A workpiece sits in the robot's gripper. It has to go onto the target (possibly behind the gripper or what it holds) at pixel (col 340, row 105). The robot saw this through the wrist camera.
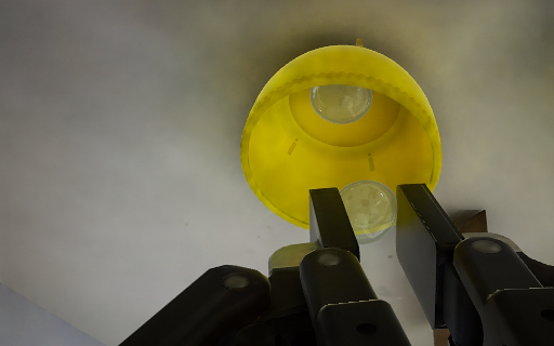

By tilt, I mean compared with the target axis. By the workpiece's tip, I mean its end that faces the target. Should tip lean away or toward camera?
toward
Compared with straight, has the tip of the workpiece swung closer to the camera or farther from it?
farther
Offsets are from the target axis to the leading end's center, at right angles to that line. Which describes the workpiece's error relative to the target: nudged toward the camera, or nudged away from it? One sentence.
It's nudged away from the camera.
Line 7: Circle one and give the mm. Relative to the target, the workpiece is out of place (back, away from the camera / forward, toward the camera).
Back, away from the camera, 6.6 mm
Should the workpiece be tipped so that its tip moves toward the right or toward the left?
Its tip should move toward the right.
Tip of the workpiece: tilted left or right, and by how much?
Left by 12°
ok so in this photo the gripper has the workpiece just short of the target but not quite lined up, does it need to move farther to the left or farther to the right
farther to the left
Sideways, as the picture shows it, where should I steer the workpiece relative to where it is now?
Further left
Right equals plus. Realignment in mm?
-8.3 mm
